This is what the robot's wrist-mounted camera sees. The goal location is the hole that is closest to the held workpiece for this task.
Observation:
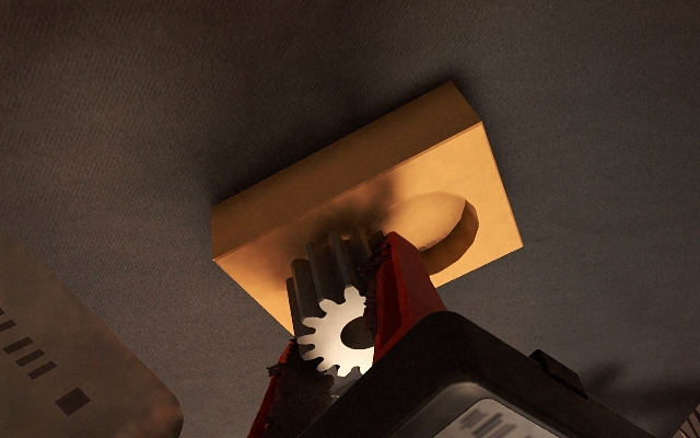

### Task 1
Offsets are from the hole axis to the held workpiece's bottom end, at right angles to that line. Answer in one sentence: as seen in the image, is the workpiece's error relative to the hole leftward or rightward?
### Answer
Its error is leftward.
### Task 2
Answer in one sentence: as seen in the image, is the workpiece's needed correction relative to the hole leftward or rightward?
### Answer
Its needed correction is rightward.
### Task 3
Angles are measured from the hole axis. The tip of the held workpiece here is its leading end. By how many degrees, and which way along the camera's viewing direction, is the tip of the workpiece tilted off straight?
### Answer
5° away from the camera
